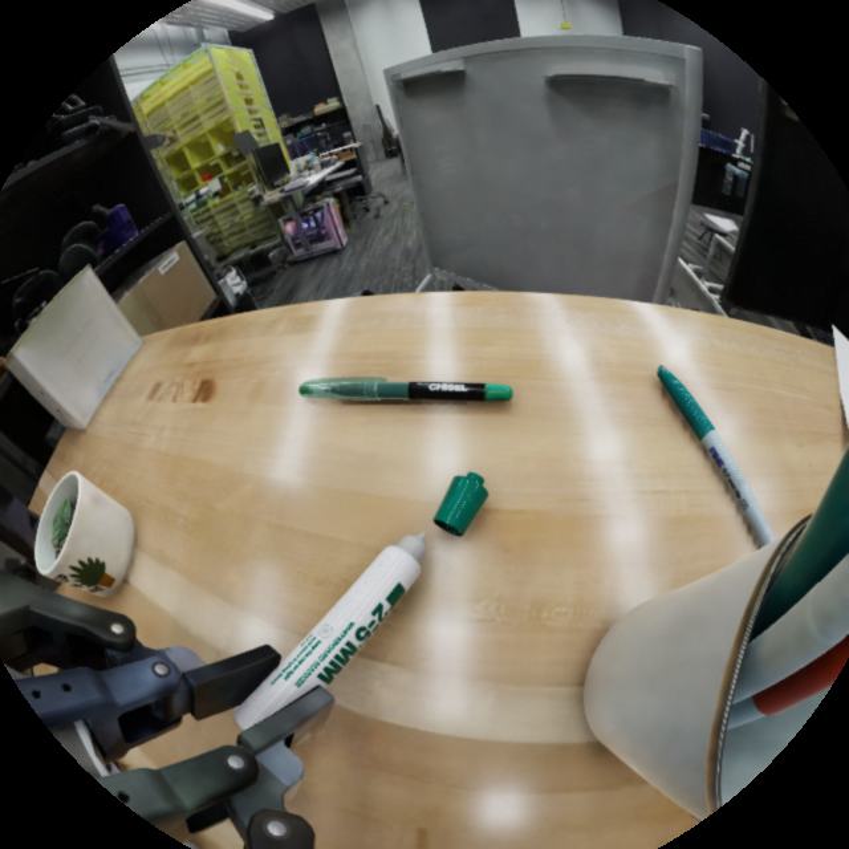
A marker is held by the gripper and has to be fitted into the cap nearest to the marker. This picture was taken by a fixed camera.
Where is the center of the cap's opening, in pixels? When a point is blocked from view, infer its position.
(447, 528)

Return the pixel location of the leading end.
(424, 533)

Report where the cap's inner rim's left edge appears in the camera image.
(433, 520)

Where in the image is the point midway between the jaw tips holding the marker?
(295, 686)

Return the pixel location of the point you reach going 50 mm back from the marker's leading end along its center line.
(350, 623)

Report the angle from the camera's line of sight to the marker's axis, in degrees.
63°

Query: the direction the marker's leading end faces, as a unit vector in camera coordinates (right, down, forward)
[0.54, -0.52, 0.66]

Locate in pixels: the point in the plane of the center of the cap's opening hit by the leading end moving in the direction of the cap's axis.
(432, 520)

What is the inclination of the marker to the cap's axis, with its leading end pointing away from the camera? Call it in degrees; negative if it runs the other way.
17

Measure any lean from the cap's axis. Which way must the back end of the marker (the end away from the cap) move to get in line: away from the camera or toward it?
Away from the camera

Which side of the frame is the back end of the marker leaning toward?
Left

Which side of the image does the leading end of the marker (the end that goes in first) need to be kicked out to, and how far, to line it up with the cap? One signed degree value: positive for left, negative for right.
5°

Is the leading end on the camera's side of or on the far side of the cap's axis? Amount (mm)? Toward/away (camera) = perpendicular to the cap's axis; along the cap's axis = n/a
Unclear from this view: somewhere between 0.0 mm and 11.0 mm to the far side. A closer look or another angle would help.
